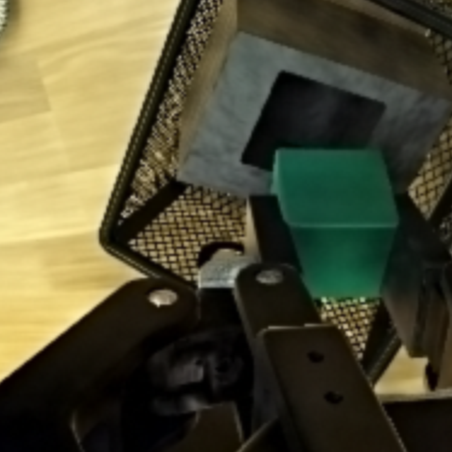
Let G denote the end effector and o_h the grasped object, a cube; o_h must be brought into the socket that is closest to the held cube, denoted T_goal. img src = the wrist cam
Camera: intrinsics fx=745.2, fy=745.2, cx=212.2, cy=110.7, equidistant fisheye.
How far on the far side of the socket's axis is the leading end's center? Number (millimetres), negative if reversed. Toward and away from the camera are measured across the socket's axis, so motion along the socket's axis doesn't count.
14.5

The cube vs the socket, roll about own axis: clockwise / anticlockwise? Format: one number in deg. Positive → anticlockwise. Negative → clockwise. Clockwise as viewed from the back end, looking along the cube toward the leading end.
17

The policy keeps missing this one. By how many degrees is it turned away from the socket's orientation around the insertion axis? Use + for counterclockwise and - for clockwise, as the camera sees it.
17°

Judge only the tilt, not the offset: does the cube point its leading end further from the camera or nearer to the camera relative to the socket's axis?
Nearer

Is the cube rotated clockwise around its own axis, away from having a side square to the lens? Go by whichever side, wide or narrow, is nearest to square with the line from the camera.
Yes
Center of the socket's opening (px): [312, 133]
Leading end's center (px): [322, 186]
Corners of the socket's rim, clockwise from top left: [280, 69], [388, 104], [340, 191], [238, 162]
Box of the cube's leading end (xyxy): [266, 146, 381, 222]
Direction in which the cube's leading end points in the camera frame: [-0.01, -0.61, 0.79]
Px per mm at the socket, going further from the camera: 3.5
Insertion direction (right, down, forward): [0.01, -0.53, 0.85]
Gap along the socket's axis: 2.1 mm
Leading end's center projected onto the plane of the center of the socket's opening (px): [321, 181]
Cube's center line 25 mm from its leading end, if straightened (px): [334, 256]
